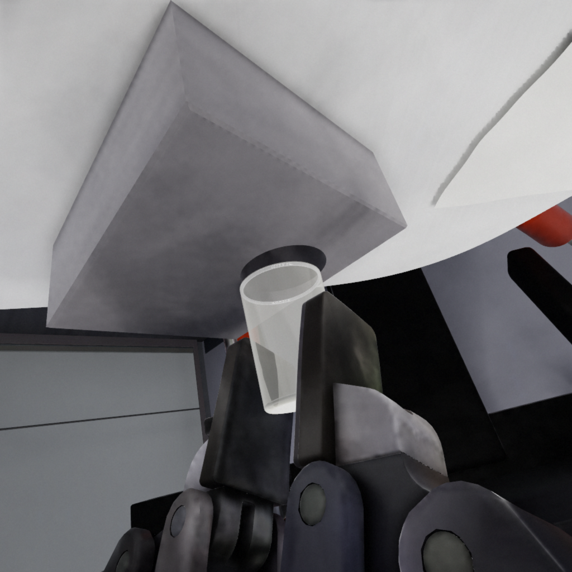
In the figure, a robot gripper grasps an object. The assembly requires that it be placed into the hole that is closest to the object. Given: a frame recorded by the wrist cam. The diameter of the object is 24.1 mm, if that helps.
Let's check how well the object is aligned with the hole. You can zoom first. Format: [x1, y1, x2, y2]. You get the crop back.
[180, 230, 340, 390]
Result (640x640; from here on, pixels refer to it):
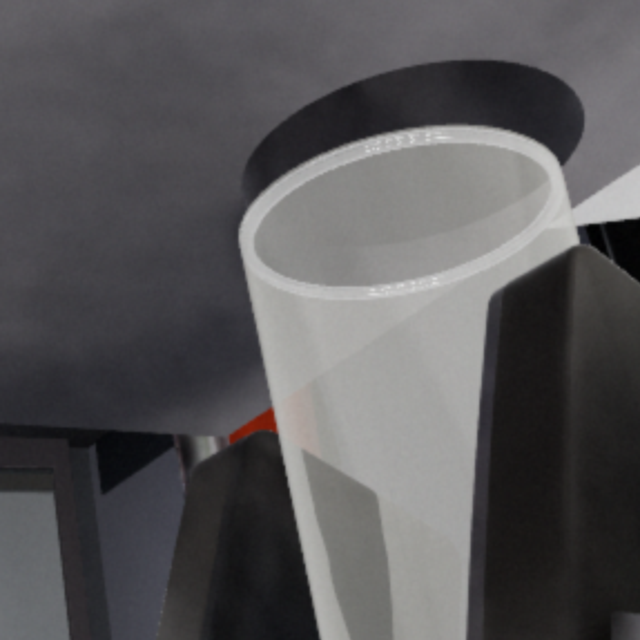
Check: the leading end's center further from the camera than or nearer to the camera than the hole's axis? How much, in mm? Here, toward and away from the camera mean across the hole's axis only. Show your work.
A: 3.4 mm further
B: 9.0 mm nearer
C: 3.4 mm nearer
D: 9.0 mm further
Leading end at (402, 215), hole at (415, 162)
Gap along the axis ≈ 2.1 mm
Pushed straight in, it lands at (396, 189)
Its miss has a component of 21.9 px further from the camera
Scale that way ≈ 6.48 px/mm
Offset = 21.9 / 6.48 = 3.4 mm
So: A
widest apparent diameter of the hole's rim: 352 px
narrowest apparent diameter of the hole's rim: 169 px
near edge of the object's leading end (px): (380, 133)
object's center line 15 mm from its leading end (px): (446, 405)
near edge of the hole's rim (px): (393, 70)
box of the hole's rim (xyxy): [241, 60, 584, 246]
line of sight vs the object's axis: 63°
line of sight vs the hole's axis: 62°
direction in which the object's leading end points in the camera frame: [-0.21, -0.87, 0.45]
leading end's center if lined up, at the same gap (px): (421, 188)
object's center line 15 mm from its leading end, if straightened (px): (450, 406)
